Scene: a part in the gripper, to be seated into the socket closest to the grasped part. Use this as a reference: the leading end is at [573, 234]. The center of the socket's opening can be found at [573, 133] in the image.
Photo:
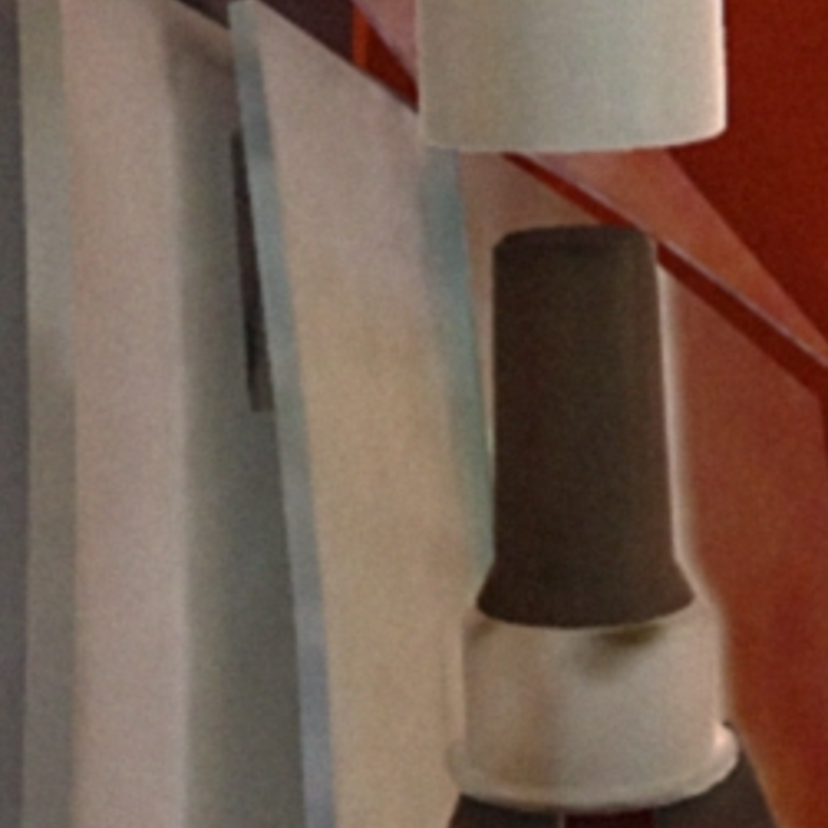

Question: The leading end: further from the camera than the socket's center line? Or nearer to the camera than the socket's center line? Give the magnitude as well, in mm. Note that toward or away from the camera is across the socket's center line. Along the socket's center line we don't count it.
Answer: 1.8 mm further
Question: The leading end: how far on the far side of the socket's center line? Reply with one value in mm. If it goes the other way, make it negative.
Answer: 1.8
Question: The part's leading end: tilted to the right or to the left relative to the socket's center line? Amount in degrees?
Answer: 0.4 degrees right
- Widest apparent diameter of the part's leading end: 165 px
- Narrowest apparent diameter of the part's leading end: 23 px
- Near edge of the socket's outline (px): [574, 148]
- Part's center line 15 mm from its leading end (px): [583, 527]
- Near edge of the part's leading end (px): [573, 246]
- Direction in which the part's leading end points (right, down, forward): [-0.03, -0.99, -0.12]
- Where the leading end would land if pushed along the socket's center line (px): [569, 129]
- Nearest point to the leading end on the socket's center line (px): [577, 239]
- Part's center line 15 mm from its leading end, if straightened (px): [585, 527]
